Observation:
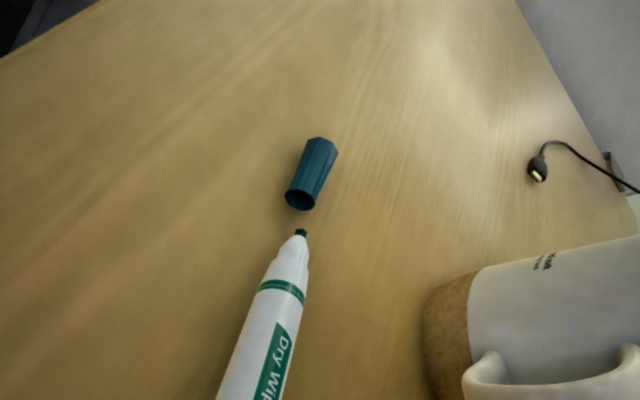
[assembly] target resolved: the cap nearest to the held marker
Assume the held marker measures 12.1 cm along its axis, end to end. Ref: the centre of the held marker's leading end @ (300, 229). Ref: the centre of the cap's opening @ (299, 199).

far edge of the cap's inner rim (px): (296, 208)
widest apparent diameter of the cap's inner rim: 29 px
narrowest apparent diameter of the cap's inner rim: 18 px
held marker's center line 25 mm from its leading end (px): (287, 271)
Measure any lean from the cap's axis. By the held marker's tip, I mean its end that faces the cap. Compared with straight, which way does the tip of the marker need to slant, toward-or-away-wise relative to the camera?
Toward the camera
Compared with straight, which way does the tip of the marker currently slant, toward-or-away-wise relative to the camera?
Away from the camera
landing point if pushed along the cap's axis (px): (310, 204)
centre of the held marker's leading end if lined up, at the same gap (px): (288, 224)
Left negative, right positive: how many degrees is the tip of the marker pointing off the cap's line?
-3°
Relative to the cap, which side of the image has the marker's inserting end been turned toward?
Left
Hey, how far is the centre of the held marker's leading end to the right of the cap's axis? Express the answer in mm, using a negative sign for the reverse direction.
5
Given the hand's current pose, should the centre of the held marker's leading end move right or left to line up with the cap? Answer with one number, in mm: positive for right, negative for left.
-5
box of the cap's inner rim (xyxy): [286, 189, 313, 210]
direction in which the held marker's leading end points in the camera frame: [0.17, -0.60, 0.78]
